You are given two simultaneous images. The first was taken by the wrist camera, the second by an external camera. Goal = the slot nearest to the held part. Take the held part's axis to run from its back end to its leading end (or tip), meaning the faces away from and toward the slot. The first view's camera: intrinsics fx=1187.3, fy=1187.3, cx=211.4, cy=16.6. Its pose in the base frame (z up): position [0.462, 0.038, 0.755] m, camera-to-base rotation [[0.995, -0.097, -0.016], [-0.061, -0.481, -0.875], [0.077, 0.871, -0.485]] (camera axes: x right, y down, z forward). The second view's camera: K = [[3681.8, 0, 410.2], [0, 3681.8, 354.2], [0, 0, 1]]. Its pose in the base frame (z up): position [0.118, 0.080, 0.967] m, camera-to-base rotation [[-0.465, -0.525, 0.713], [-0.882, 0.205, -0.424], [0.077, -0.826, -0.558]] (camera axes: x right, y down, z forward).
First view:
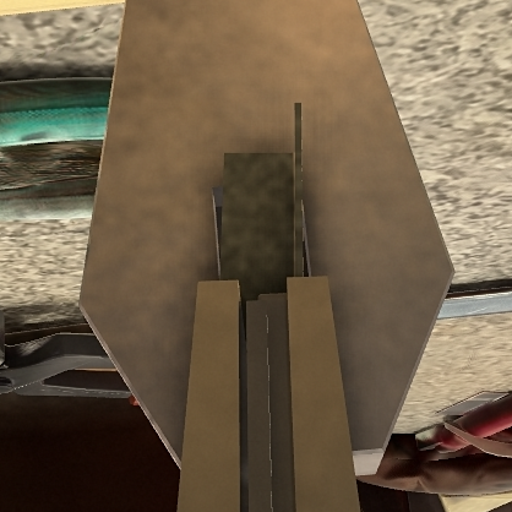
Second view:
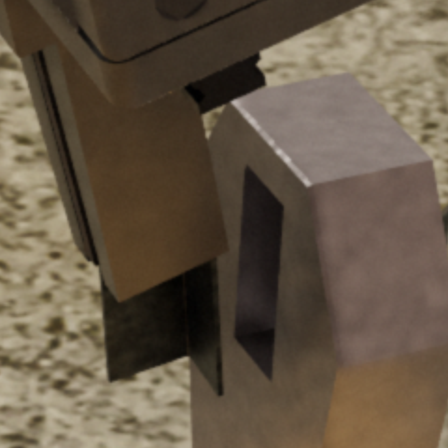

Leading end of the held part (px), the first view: x=261, y=249
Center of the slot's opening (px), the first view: x=266, y=287
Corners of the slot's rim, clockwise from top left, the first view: x=212, y=187, x=300, y=179, x=325, y=397, x=228, y=405
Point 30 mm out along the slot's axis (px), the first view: x=259, y=200
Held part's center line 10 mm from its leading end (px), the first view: x=258, y=208
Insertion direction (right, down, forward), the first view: [0.06, 0.48, 0.87]
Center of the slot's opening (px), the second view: x=258, y=273
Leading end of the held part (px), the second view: x=203, y=300
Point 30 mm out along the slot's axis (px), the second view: x=37, y=321
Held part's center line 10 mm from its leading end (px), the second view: x=131, y=325
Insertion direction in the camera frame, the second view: [0.88, -0.20, 0.42]
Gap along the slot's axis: 7.5 mm
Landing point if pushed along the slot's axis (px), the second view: x=257, y=288
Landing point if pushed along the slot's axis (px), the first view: x=263, y=269

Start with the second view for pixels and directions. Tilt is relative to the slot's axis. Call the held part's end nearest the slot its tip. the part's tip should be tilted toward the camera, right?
no

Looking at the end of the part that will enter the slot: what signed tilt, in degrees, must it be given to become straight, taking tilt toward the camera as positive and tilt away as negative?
-5.0°

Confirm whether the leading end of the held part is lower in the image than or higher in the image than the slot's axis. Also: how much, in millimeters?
Lower, 1.9 mm

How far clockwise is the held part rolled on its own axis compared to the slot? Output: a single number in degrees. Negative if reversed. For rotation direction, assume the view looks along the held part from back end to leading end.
+5.8

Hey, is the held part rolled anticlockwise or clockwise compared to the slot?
Clockwise

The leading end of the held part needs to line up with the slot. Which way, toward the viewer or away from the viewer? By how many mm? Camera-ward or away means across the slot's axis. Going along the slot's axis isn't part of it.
Toward, 1.3 mm

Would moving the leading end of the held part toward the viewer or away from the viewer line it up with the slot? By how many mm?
Toward, 1.3 mm

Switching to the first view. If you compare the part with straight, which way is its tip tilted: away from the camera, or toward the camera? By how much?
Toward the camera, 8.1 degrees
